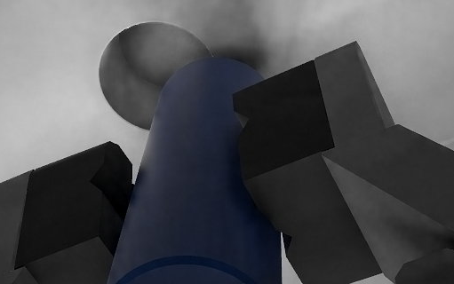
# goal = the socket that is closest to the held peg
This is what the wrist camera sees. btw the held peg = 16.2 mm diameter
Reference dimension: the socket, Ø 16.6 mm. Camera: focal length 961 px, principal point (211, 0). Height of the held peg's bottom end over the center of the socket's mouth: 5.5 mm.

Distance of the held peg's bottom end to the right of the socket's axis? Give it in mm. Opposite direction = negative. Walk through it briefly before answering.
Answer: Leading end at (217, 112), socket at (158, 78)
Gap along the axis ≈ 5.5 mm
Pushed straight in, it lands at (221, 94)
Its miss has a component of 65.4 px to the right
Scale that way ≈ 7.14 px/mm
Offset = 65.4 / 7.14 = 9.2 mm
Final answer: +9.2
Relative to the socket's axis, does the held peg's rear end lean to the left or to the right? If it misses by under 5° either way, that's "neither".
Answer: neither
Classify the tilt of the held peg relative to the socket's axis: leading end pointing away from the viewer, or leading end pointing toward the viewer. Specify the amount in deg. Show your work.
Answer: If it were straight, the held peg would be seen about 28° from end-on
It's seen about 24° from end-on
Its rear end leans 28 - 24 = 4° toward the viewer, so its leading end points away from the viewer
Final answer: 4° away
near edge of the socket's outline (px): (173, 25)
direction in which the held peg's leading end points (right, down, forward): [0.06, -0.29, 0.95]
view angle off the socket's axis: 28°
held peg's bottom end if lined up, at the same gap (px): (151, 96)
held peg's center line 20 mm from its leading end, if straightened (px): (199, 193)
